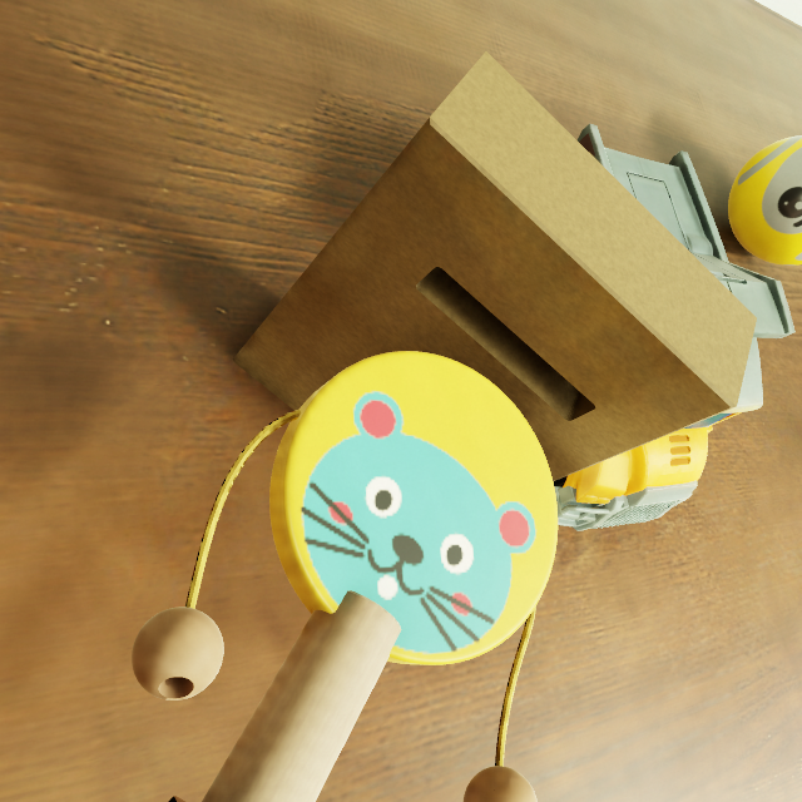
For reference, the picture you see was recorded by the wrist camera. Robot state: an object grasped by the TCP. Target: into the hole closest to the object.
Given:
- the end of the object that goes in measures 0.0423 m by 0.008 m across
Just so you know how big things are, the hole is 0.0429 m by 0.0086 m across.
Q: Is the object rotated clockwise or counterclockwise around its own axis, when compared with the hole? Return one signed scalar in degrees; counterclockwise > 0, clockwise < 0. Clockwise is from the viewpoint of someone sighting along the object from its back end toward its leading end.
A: -1
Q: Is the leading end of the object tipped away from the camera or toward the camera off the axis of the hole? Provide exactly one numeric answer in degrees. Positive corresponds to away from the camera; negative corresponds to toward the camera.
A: -6
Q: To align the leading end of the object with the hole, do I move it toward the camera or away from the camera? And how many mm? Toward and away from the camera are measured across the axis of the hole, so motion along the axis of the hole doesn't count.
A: 2.4 mm away
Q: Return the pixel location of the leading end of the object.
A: (483, 390)
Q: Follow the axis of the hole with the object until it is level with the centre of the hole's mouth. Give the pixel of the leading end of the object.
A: (510, 339)
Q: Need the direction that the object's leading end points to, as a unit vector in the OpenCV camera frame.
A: [0.45, -0.74, 0.50]
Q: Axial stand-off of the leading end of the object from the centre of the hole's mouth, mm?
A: 14.3 mm
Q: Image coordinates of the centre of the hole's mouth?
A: (506, 347)
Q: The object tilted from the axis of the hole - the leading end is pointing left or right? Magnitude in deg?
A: 1° right
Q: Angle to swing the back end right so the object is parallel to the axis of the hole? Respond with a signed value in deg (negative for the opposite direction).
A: 1
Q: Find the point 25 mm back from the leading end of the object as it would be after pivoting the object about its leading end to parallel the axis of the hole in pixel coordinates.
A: (429, 493)
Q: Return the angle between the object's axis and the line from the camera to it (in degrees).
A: 56
